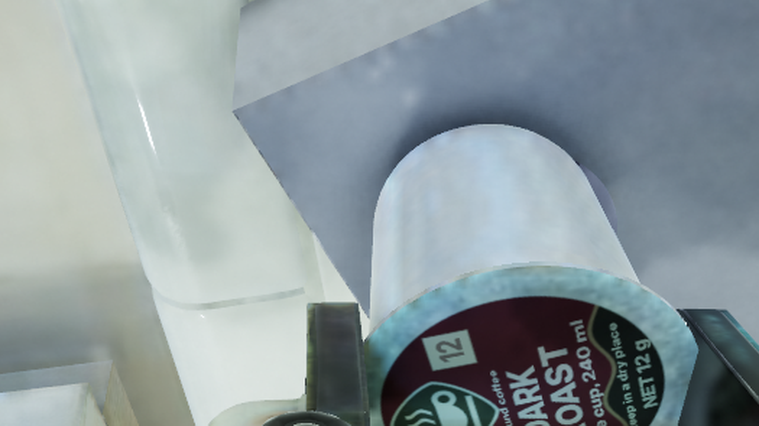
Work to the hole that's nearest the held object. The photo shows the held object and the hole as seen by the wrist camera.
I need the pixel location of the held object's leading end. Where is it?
(479, 202)

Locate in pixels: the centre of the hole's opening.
(498, 240)

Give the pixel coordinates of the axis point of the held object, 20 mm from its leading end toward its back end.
(495, 278)

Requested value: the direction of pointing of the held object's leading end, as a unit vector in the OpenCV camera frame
[0.00, -0.59, 0.81]

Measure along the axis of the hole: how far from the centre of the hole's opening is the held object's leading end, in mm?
2 mm

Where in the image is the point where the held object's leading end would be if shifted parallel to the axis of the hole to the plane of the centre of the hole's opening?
(478, 196)

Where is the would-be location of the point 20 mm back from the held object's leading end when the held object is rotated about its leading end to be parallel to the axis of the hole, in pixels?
(495, 279)

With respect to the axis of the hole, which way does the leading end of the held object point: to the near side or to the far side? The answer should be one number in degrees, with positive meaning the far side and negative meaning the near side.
1

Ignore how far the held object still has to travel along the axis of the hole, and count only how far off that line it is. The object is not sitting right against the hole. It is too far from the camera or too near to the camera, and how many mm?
Too near to the camera, by 11 mm.

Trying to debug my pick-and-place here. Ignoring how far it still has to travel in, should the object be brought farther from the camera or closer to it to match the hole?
Farther
